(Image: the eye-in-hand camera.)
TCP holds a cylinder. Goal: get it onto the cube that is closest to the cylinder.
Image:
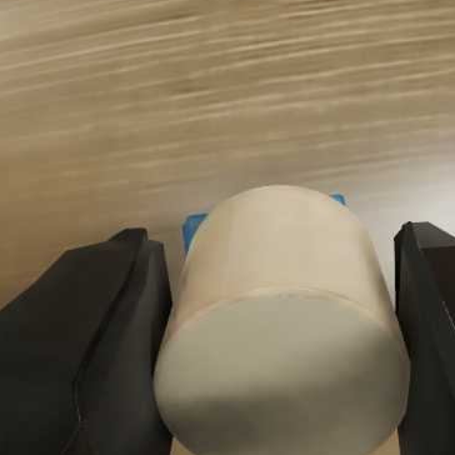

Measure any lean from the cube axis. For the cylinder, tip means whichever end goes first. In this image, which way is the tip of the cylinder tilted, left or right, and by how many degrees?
Right, 3.2 degrees
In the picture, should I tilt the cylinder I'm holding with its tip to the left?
Yes
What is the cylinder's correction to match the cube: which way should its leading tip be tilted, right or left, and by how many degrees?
Left, 3.2 degrees
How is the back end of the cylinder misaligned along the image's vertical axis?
Tilted down
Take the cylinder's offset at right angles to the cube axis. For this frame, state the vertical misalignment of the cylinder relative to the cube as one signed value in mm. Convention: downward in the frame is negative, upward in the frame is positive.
+2.6 mm
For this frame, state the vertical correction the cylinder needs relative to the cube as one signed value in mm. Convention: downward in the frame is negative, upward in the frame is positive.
-2.6 mm
